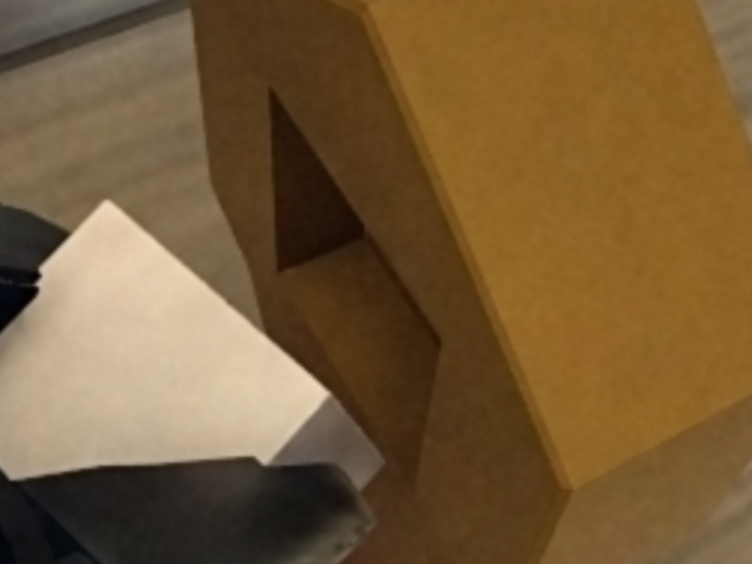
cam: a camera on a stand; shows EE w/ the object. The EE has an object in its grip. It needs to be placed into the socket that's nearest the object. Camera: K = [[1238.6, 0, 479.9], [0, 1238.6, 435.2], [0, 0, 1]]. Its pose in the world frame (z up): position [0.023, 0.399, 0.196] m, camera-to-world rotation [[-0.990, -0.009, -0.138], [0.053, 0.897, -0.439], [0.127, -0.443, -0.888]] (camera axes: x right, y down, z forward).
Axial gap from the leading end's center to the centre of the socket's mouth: 10 mm
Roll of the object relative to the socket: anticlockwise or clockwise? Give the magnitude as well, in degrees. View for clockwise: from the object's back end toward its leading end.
Clockwise, 3°
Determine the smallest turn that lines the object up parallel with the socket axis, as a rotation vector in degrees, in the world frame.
[9, -16, -16]
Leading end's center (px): [259, 340]
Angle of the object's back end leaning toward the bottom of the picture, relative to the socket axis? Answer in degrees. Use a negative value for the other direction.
23
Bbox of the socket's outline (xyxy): [268, 83, 441, 492]
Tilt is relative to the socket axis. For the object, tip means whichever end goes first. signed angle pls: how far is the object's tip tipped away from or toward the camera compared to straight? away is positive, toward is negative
-9°
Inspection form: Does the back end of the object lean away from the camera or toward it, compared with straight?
The back end leans 9° away from the camera.
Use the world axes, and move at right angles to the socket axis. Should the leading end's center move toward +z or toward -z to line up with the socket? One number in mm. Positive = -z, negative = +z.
0
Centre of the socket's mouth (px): [346, 302]
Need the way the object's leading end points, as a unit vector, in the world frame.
[-0.66, -0.68, 0.32]
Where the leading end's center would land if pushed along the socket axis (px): [346, 302]
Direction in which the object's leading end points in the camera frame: [0.66, -0.74, 0.11]
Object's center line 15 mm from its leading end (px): [154, 453]
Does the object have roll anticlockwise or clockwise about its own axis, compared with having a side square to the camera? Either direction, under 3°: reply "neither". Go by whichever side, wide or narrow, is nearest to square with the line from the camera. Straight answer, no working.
Anticlockwise
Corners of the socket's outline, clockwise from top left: [268, 83], [441, 340], [414, 492], [276, 274]
